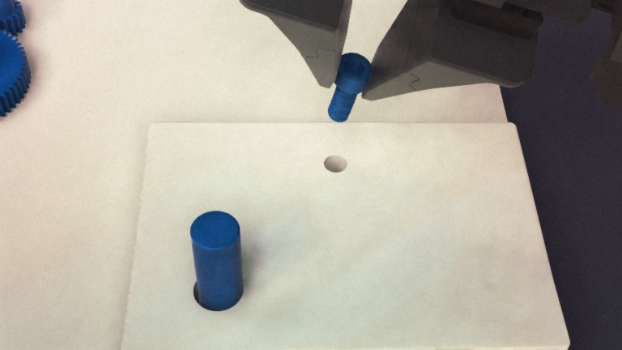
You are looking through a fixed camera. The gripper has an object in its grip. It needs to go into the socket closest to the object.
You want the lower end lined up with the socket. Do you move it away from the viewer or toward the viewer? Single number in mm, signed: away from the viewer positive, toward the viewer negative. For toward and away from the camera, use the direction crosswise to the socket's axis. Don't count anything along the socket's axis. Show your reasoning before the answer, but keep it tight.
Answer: Lower end at (337, 113), socket at (335, 163)
Gap along the axis ≈ 29.2 mm
Pushed straight in, it lands at (333, 165)
Its miss has a component of 2.6 px toward the viewer
Scale that way ≈ 1.91 px/mm
Offset = 2.6 / 1.91 = 1.4 mm
=> 1.4
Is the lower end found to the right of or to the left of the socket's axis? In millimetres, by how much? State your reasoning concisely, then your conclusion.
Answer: Lower end at (337, 113), socket at (335, 163)
Gap along the axis ≈ 29.2 mm
Pushed straight in, it lands at (333, 165)
Its miss has a component of 2.1 px to the left
Scale that way ≈ 2.54 px/mm
Offset = 2.1 / 2.54 = 0.8 mm
=> 0.8 mm left
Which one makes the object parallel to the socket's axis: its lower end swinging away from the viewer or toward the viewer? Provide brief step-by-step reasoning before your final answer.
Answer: Lower end at (337, 113)
20 mm back along its center line: (349, 80)
If it were straight, that would be at (341, 73)
The difference has a component of 5.1 px toward the viewer
At about 1.96 px/mm, that's 5.1 / 1.96 = 2.6 mm
Its top leans asin(2.6 / 20) = 7° that way, so its lower end points away from the viewer
=> toward
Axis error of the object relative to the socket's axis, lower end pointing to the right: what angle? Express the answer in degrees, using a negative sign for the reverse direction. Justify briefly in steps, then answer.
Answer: Lower end at (337, 113)
20 mm back along its center line: (349, 80)
If it were straight, that would be at (341, 73)
The difference has a component of 9.1 px to the right
At about 2.86 px/mm, that's 9.1 / 2.86 = 3.2 mm
Its top leans asin(3.2 / 20) = 9° that way, so its lower end points to the left
=> -9
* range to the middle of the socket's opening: 34.6 cm
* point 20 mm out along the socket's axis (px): (338, 128)
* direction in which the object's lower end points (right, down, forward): [-0.18, 0.52, 0.83]
